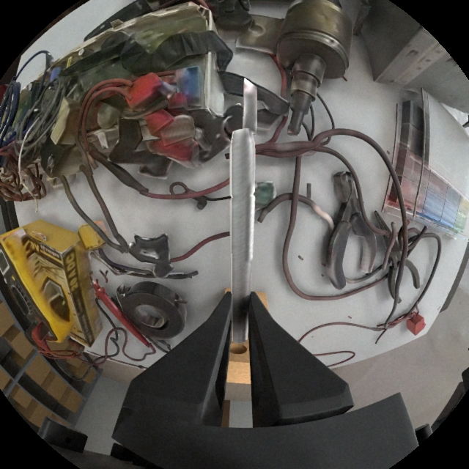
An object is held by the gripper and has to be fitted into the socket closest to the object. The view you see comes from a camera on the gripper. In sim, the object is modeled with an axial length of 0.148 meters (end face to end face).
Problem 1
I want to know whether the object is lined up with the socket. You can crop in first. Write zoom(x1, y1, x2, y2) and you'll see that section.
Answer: zoom(190, 280, 290, 380)
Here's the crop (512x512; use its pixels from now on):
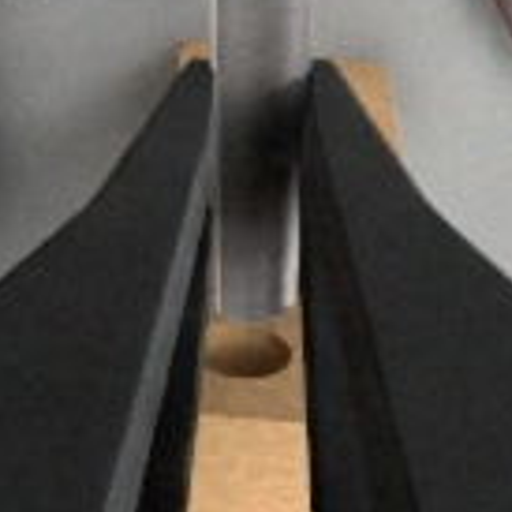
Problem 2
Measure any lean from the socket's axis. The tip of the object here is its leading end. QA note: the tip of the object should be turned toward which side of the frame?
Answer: Left
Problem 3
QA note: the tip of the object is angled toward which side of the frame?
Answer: Right
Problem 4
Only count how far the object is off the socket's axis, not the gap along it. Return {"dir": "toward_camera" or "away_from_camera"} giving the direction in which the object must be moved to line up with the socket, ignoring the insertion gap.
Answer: {"dir": "toward_camera"}
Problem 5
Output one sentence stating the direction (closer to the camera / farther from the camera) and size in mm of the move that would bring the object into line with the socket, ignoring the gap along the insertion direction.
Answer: Move it 2.1 mm closer to the camera.
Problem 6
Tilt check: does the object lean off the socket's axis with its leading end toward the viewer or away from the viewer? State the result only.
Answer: away
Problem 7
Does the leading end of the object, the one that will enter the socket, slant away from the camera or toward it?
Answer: away
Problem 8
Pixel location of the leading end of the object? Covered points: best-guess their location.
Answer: (252, 312)
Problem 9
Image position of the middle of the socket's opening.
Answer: (239, 349)
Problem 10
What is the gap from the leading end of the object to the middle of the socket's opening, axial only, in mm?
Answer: 6.5 mm
